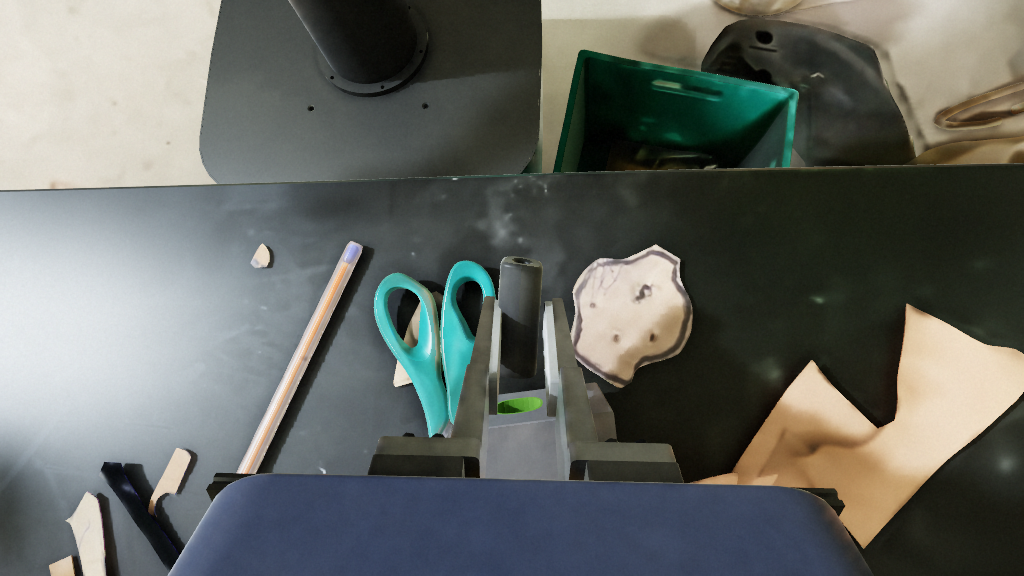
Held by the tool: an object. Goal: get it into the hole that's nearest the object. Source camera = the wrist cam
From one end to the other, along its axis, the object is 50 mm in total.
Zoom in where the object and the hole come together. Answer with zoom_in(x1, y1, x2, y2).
zoom_in(370, 170, 660, 460)
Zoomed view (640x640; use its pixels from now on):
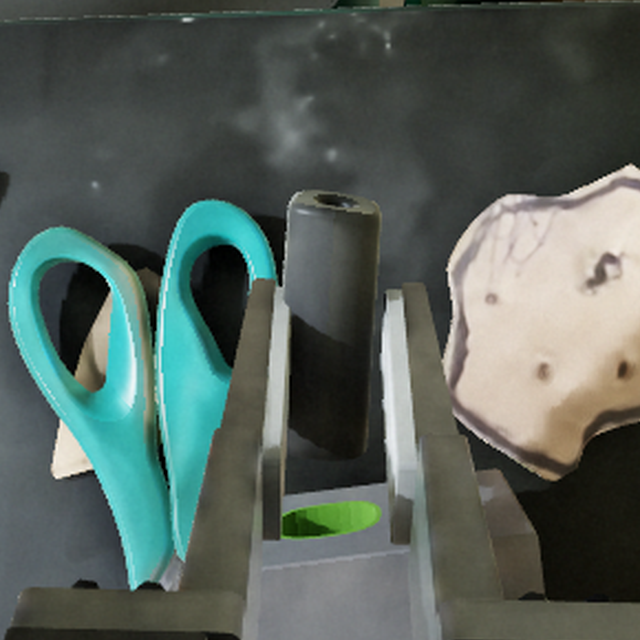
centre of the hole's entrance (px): [327, 519]
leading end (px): [319, 441]
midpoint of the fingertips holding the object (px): [337, 323]
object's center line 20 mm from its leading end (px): [326, 347]
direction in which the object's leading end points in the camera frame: [-0.07, 0.94, 0.33]
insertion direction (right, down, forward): [0.13, 0.99, 0.10]
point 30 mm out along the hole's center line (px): [307, 374]
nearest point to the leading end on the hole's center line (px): [315, 434]
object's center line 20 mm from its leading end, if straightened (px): [306, 341]
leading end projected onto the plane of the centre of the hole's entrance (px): [331, 528]

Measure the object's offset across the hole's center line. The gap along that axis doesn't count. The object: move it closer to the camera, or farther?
Farther

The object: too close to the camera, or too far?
Too close

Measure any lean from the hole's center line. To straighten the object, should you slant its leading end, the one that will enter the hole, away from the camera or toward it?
toward

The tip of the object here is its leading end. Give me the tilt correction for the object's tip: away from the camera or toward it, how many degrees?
Toward the camera, 14°

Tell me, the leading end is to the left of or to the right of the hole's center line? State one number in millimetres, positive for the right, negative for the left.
0.6
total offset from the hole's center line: 5.7 mm
